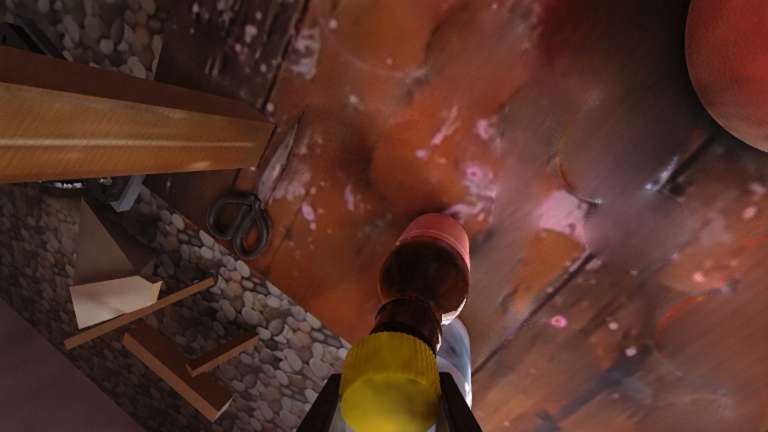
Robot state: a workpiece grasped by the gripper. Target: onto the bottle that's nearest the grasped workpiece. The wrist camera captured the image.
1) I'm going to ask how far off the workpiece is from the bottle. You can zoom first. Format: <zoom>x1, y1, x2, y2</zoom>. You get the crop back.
<zoom>290, 262, 460, 432</zoom>
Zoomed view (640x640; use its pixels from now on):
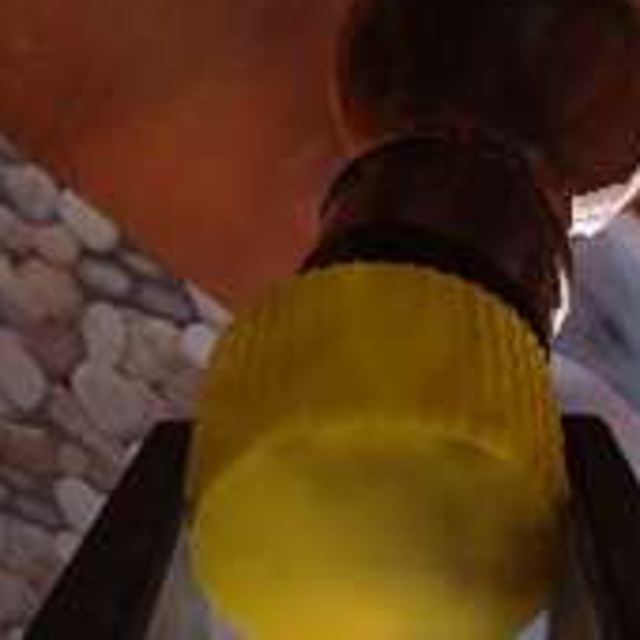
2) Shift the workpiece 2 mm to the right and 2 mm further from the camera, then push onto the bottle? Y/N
No. That move goes the wrong way. Tilt the workpiece's tail end 16° to the left and 5° nearer to the camera, pivoting on its leading end. Move the workpiece 2 mm to the right and 2 mm nearer to the camera. Then slide it straight on.
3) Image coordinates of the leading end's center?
(377, 394)
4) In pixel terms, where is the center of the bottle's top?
(413, 345)
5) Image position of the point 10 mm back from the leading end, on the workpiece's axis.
(376, 506)
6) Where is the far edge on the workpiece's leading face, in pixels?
(335, 507)
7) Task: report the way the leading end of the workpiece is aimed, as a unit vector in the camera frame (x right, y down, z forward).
[0.03, -0.38, 0.93]
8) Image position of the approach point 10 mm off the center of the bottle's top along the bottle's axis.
(386, 427)
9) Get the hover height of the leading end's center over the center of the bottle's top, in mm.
5 mm
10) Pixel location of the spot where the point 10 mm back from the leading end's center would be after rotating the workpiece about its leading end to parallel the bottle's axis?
(345, 486)
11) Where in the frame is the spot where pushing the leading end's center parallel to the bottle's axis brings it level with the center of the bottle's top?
(392, 352)
